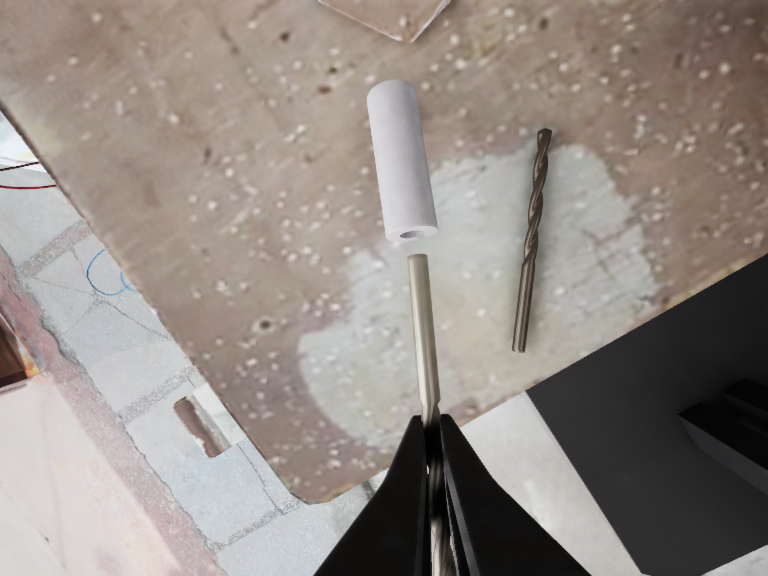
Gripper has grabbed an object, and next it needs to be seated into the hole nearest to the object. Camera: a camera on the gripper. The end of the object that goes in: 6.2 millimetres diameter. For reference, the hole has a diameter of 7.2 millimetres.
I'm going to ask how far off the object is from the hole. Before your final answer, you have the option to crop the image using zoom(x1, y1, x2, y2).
zoom(290, 190, 460, 360)
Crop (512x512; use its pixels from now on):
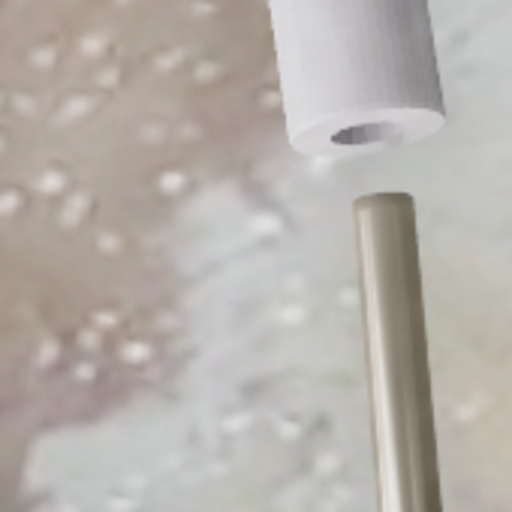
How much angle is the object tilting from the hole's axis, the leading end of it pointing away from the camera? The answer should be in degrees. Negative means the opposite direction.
2
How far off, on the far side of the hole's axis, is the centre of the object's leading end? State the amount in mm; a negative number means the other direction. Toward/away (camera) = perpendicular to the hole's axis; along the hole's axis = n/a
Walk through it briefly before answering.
Leading end at (382, 200), hole at (367, 133)
Gap along the axis ≈ 5.8 mm
Pushed straight in, it lands at (374, 143)
Its miss has a component of 11.2 px away from the camera
Scale that way ≈ 2.67 px/mm
Offset = 11.2 / 2.67 = 4.2 mm
=> 4.2
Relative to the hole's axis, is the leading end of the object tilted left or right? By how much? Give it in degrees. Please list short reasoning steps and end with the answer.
Leading end at (382, 200)
20 mm back along its center line: (400, 401)
If it were straight, that would be at (413, 400)
The difference has a component of 12.4 px left
At about 10.39 px/mm, that's 12.4 / 10.39 = 1.2 mm
Its rear end leans asin(1.2 / 20) = 3° that way, so its leading end points right
=> right, 3°
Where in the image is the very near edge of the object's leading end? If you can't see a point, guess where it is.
(381, 192)
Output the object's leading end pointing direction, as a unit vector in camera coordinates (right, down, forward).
[-0.07, -0.98, 0.17]
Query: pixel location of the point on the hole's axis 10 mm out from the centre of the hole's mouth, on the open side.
(383, 234)
